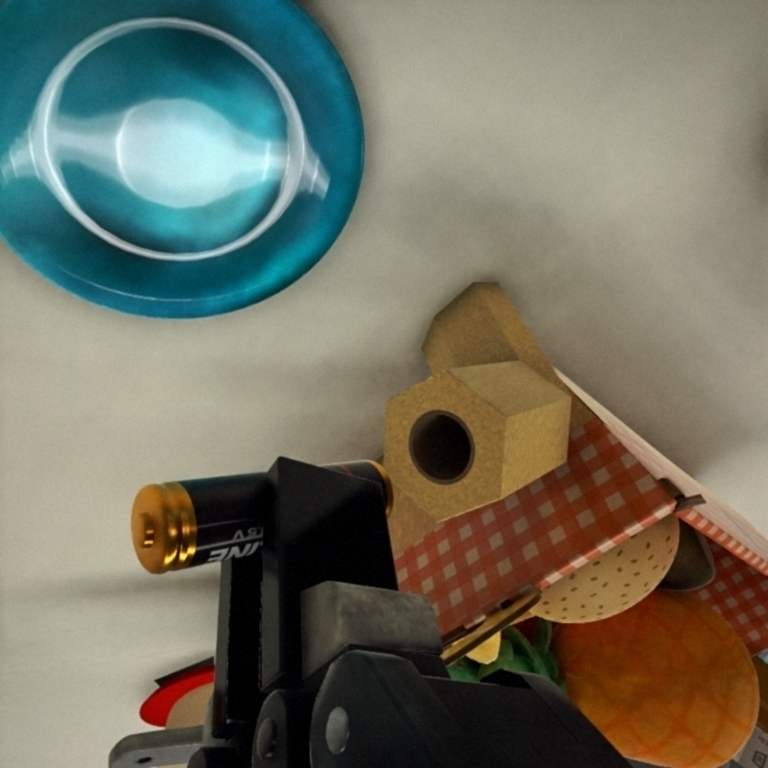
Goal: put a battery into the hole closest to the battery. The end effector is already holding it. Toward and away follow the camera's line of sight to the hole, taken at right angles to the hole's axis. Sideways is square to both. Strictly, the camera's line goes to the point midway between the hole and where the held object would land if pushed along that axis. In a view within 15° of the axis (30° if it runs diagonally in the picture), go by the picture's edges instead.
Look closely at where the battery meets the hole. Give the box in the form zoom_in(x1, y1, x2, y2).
zoom_in(150, 310, 580, 740)
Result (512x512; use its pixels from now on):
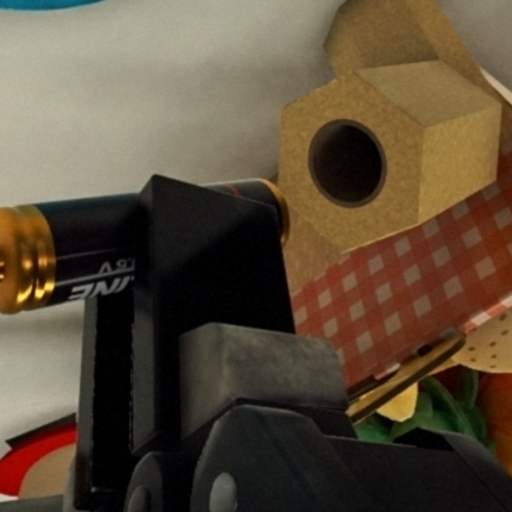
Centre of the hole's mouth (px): [346, 163]
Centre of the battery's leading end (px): [264, 218]
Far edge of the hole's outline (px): [314, 175]
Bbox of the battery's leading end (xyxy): [238, 178, 293, 258]
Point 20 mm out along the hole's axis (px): [299, 179]
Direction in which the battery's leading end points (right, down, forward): [0.72, 0.00, 0.70]
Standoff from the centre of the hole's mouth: 37 mm
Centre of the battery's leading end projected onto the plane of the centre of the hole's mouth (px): [359, 181]
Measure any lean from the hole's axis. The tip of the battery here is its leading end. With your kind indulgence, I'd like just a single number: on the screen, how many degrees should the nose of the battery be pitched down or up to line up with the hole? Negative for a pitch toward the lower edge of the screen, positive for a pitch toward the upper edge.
+8°
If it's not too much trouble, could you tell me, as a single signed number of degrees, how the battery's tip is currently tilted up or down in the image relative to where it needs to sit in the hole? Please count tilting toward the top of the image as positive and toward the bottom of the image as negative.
-8°
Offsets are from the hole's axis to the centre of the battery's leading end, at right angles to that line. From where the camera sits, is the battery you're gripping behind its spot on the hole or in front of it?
In front
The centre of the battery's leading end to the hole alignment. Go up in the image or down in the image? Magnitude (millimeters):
Up, 5 mm
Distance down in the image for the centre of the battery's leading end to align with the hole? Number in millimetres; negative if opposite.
-5
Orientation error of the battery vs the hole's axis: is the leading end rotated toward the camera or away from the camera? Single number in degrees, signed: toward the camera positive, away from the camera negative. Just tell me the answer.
11
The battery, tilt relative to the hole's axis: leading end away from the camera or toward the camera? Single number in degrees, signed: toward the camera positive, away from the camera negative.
11
